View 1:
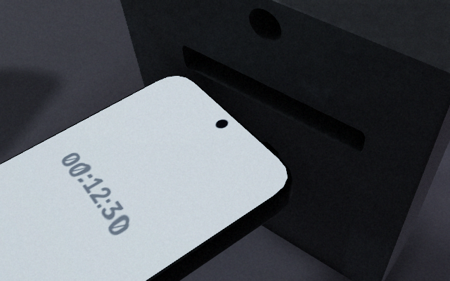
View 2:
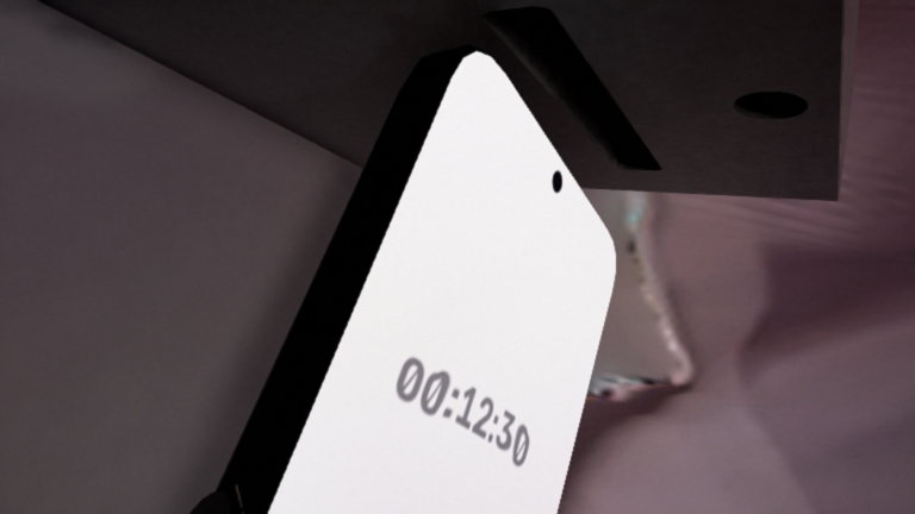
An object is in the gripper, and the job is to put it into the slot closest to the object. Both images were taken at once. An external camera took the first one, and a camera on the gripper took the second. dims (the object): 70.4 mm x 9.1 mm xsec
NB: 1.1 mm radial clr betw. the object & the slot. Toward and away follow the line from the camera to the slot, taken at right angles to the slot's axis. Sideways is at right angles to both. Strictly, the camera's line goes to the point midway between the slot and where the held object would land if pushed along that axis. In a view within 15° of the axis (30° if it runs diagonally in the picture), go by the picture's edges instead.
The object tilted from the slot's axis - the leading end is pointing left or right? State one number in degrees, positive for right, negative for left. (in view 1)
16
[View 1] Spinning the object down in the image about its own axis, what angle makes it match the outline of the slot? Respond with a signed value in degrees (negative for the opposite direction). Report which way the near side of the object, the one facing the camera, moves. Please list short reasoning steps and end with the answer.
Across its leading end, its midline runs from (190, 82) to (294, 176)
Matched to the slot, that would run from (189, 76) to (294, 182)
So it's rolled about 6° up in the image
Answer: 6
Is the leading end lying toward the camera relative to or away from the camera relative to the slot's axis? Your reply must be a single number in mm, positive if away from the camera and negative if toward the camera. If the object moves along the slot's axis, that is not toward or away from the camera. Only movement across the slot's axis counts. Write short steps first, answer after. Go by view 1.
View 1: leading end at (237, 125), slot at (266, 96)
View 2: leading end at (543, 157), slot at (591, 109)
Let g be the gap along the axis, d the offset away from view 1's camera, and s the offset to the right in view 1
s ≈ -0.8 mm
In view 1 it looks 13.6 mm out along the axis: 0.84 g + 0.54 d = 13.6
In view 2 it looks -7.4 mm across the axis (right is positive): -1.0 d - 0.07 s = -7.4
Solving: g = 11.4 mm, d = 7.5 mm
Answer: 7.5
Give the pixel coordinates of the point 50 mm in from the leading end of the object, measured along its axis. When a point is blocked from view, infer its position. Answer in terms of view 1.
(108, 202)
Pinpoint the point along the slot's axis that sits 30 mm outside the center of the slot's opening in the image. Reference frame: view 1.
(212, 157)
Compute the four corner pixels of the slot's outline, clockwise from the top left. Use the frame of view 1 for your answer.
(181, 43), (366, 133), (361, 155), (185, 66)
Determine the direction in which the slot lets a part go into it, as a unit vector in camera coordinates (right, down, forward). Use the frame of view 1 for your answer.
[0.60, -0.67, 0.44]
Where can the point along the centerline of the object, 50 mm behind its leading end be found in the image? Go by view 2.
(462, 405)
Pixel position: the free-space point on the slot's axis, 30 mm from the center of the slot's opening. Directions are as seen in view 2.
(564, 258)
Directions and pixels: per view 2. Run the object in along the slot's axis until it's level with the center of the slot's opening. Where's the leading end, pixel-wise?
(554, 101)
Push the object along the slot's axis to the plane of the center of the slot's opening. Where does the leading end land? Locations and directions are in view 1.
(257, 103)
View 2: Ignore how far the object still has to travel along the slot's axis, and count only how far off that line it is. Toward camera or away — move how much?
1.1 mm away from the camera.
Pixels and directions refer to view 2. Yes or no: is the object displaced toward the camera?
Yes
